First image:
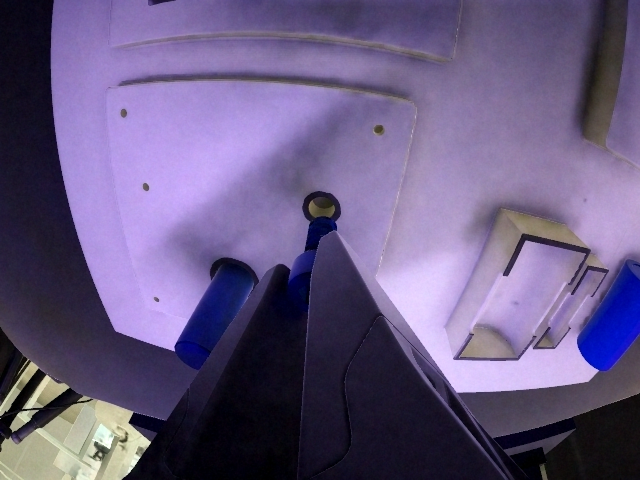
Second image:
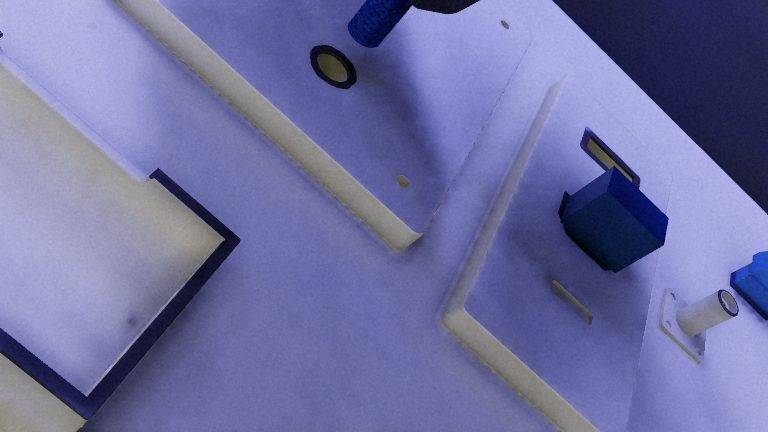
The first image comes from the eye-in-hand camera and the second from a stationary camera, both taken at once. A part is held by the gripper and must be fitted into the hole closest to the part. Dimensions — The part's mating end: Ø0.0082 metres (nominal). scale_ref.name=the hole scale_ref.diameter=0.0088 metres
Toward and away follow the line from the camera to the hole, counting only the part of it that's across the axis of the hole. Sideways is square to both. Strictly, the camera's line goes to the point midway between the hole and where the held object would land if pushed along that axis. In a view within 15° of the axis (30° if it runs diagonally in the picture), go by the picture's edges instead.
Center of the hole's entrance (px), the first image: [321, 209]
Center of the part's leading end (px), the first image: [322, 227]
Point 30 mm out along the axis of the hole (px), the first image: [310, 260]
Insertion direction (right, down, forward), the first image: [0.10, -0.51, 0.85]
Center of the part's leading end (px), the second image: [363, 33]
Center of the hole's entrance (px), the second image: [333, 66]
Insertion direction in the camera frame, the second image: [-0.57, 0.49, 0.66]
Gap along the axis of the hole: 13.4 mm
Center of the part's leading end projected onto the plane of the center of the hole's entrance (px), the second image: [332, 70]
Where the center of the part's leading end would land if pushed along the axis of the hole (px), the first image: [326, 208]
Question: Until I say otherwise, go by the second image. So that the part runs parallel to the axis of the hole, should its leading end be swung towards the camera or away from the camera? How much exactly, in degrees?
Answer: 2.3 degrees towards
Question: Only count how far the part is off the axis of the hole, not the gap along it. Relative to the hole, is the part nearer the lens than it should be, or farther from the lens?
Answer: Nearer
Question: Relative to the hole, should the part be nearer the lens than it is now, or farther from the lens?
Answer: Farther
